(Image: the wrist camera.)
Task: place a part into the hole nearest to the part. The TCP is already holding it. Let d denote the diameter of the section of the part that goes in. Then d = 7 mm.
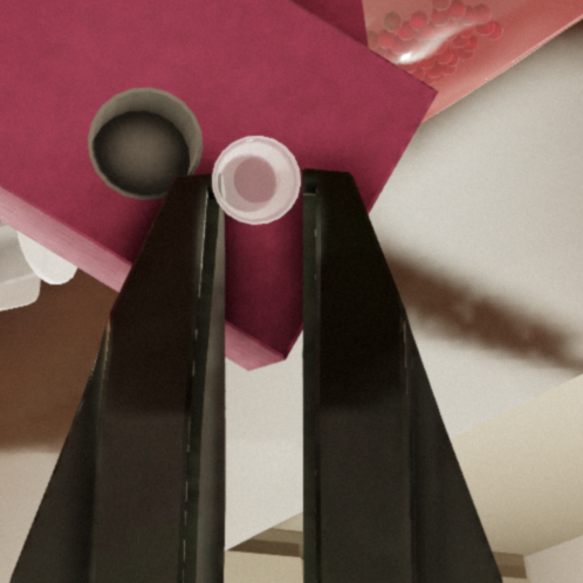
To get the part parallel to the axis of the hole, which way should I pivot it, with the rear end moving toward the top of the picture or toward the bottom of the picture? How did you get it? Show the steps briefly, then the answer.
Leading end at (247, 183)
10 mm back along its center line: (253, 180)
If it were straight, that would be at (262, 165)
The difference has a component of 15.8 px toward the bottom of the picture
At about 10.14 px/mm, that's 15.8 / 10.14 = 1.6 mm
Its rear end leans asin(1.6 / 10) = 9° that way, so its leading end points toward the top of the picture
So: up
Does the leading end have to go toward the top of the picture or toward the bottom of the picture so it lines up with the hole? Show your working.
Leading end at (247, 183), hole at (145, 143)
Gap along the axis ≈ 1.6 mm
Pushed straight in, it lands at (245, 185)
Its miss has a component of 39.8 px toward the bottom of the picture
Scale that way ≈ 9.35 px/mm
Offset = 39.8 / 9.35 = 4.3 mm
So: up
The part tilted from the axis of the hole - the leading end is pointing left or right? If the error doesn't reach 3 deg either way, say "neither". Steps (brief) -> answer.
Leading end at (247, 183)
10 mm back along its center line: (253, 180)
If it were straight, that would be at (262, 165)
The difference has a component of 8.4 px left
At about 10.2 px/mm, that's 8.4 / 10.2 = 0.8 mm
Its rear end leans asin(0.8 / 10) = 5° that way, so its leading end points right
So: right
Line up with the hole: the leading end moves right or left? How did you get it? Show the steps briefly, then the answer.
Leading end at (247, 183), hole at (145, 143)
Gap along the axis ≈ 1.6 mm
Pushed straight in, it lands at (245, 185)
Its miss has a component of 100.2 px right
Scale that way ≈ 9.48 px/mm
Offset = 100.2 / 9.48 = 10.6 mm
So: left
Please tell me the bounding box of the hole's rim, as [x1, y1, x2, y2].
[92, 92, 198, 195]
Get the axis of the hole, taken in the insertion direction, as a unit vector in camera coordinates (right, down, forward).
[-0.15, 0.21, 0.97]
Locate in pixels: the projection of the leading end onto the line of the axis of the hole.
(146, 139)
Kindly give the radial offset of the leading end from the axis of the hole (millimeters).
11.4 mm
